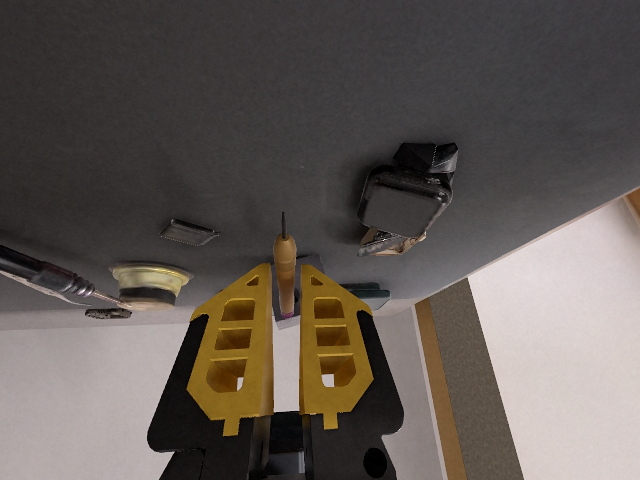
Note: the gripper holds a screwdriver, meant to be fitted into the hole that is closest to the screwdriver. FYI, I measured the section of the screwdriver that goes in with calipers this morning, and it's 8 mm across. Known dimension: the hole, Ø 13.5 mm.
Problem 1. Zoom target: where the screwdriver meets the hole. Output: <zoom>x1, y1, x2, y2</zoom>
<zoom>220, 270, 340, 390</zoom>
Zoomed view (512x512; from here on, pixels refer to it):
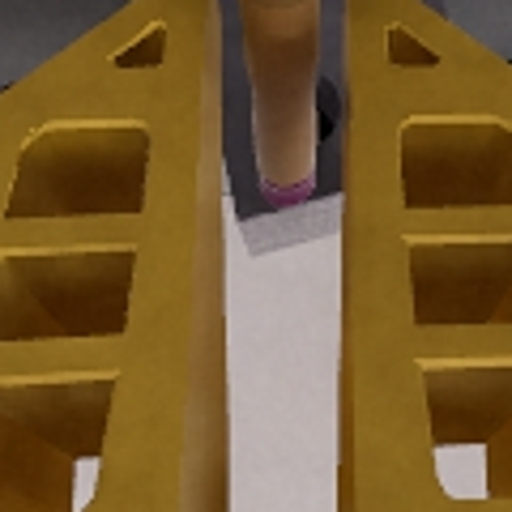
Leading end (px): (287, 181)
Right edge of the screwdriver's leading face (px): (314, 181)
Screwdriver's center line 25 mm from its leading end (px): (284, 115)
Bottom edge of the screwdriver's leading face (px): (285, 208)
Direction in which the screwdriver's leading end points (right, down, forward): [-0.09, 0.54, 0.83]
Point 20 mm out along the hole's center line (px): (301, 78)
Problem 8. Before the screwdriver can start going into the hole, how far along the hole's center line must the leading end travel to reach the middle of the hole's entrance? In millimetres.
Can't tell exactly from nearly end-on: probably 22 to 44 mm. A look from the side would help.
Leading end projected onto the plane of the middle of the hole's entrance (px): (289, 212)
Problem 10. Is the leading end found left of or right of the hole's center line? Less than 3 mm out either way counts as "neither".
neither
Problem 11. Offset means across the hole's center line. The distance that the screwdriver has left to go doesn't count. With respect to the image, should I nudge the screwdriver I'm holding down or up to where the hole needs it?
up
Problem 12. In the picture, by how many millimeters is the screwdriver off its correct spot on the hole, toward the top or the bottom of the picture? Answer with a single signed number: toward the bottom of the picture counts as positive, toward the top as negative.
+17.4 mm
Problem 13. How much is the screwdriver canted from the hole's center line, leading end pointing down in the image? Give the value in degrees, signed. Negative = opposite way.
9
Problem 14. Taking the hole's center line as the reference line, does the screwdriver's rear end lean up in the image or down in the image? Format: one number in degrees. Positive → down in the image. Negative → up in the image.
-9
